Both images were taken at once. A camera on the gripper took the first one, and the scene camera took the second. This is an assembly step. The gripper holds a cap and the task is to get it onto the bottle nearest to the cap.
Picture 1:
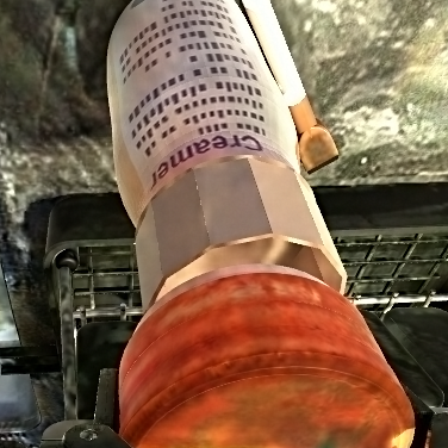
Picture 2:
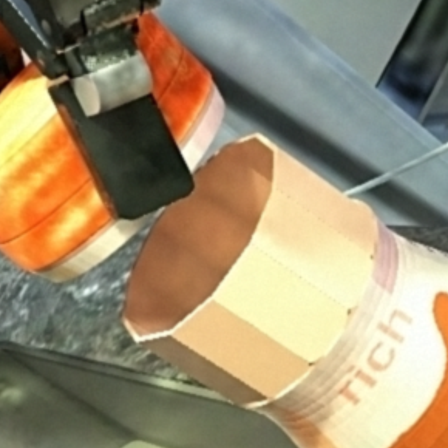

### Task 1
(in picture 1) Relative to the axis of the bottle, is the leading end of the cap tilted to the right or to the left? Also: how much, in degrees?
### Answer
0°
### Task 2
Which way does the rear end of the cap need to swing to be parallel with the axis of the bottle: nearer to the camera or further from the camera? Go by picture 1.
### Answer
Further
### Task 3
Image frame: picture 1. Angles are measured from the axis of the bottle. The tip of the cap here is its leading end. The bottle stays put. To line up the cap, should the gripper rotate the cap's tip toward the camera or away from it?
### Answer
Rotate the tip 11° toward the camera.
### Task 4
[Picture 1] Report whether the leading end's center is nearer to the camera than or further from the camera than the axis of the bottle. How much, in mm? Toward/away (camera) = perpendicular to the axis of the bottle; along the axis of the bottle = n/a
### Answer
Nearer, 4.4 mm
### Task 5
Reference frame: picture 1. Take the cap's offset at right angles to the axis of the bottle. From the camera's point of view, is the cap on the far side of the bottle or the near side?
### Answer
The near side
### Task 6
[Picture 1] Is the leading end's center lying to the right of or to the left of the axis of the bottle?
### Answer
Left
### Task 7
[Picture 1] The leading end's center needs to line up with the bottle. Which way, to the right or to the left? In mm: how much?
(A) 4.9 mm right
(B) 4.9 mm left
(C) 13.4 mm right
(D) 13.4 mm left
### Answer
A
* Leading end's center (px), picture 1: [238, 358]
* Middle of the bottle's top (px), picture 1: [243, 312]
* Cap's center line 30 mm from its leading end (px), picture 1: [256, 439]
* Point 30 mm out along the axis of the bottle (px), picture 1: [263, 390]
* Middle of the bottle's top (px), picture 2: [198, 234]
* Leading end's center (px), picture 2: [135, 187]
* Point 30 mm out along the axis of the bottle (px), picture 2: [110, 175]
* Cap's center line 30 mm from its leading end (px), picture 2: [54, 111]
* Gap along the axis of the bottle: 19.9 mm
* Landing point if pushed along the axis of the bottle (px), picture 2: [193, 226]
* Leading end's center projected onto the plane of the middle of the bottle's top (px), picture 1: [226, 308]
